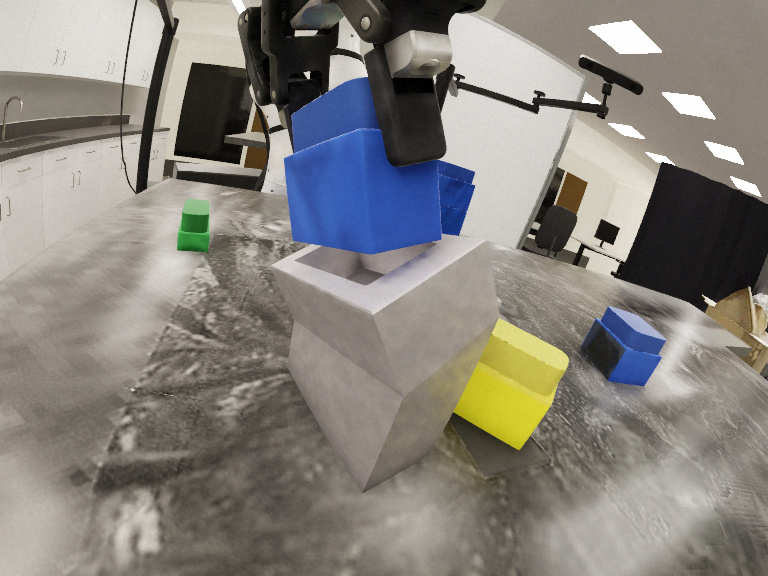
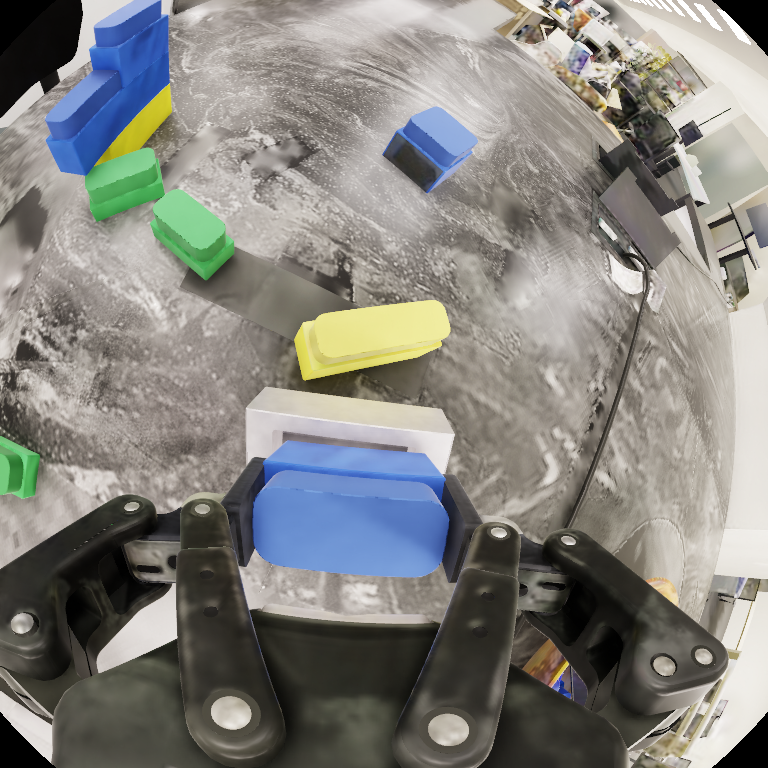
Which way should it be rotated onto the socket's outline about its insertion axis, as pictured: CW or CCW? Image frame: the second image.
CW

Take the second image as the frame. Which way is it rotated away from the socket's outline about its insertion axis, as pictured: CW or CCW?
CCW

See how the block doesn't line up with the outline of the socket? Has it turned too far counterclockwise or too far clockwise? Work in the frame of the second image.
counterclockwise

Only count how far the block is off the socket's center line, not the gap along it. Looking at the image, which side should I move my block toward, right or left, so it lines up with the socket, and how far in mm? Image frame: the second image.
Left, 6.2 mm

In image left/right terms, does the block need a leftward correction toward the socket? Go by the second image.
Yes

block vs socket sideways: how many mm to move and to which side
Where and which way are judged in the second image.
6.2 mm, left

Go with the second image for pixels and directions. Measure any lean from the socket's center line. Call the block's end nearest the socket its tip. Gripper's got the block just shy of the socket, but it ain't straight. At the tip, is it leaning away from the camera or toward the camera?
Away

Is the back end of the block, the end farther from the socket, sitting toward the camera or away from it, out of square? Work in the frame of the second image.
Toward the camera
